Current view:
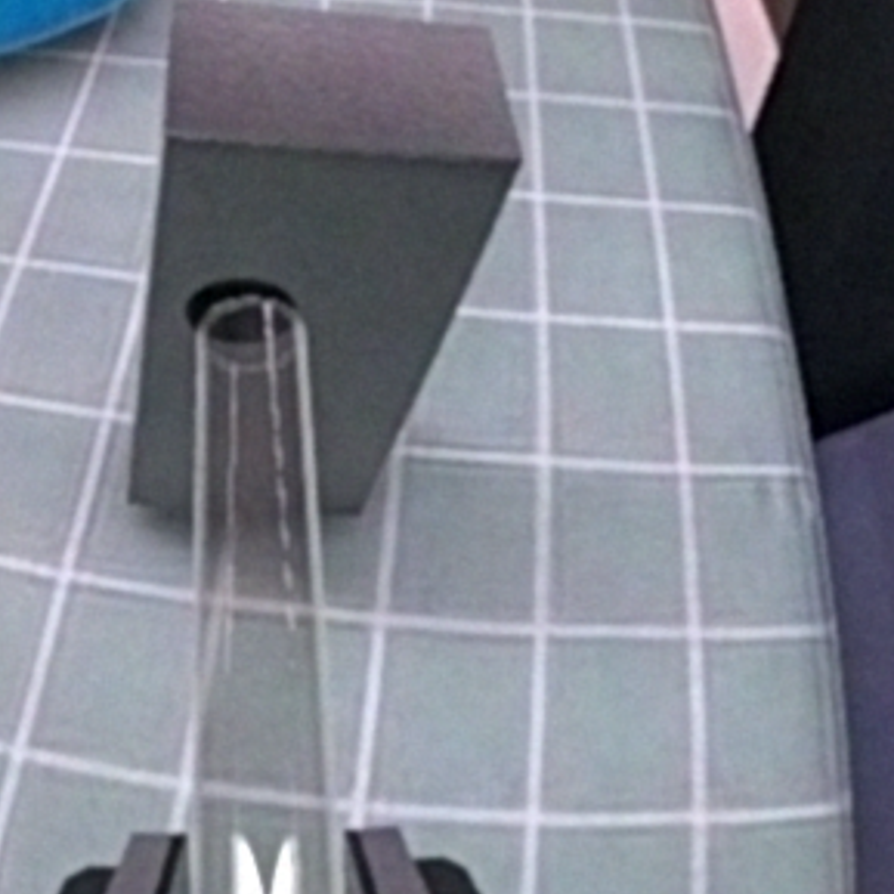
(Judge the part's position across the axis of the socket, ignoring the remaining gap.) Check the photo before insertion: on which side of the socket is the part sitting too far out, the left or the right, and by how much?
The right, 1.9 mm
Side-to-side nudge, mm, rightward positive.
-1.9 mm
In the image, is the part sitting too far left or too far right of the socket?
Right
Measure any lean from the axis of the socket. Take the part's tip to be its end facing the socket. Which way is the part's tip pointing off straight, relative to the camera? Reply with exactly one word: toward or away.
away
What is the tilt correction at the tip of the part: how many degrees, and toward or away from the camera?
7° toward the camera
